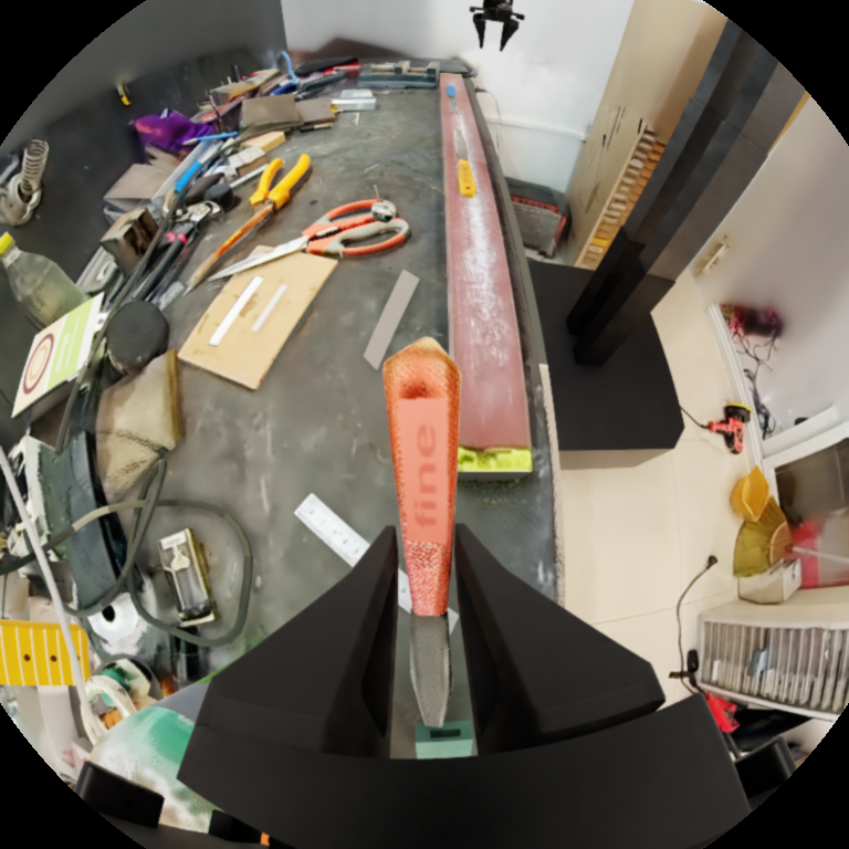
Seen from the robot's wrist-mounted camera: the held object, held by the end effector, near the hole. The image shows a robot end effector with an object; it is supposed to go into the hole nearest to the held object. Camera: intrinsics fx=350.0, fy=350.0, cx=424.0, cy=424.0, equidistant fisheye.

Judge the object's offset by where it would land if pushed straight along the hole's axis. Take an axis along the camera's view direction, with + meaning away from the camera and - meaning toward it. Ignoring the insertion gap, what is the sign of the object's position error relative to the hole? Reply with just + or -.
-

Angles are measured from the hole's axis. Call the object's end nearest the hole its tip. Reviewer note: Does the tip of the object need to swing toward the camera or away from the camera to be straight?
The tip needs to swing 3.6° toward the camera.

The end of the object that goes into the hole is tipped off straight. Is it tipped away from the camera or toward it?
away

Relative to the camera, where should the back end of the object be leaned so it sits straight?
Away from the camera

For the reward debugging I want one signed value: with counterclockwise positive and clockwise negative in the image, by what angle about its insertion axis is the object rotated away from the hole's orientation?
-12.7°

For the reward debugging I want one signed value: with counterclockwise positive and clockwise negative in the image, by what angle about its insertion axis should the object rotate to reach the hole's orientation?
12.7°

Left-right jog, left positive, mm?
-6 mm

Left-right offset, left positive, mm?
6 mm

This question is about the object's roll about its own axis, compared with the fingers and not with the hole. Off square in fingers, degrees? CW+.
+12.0°
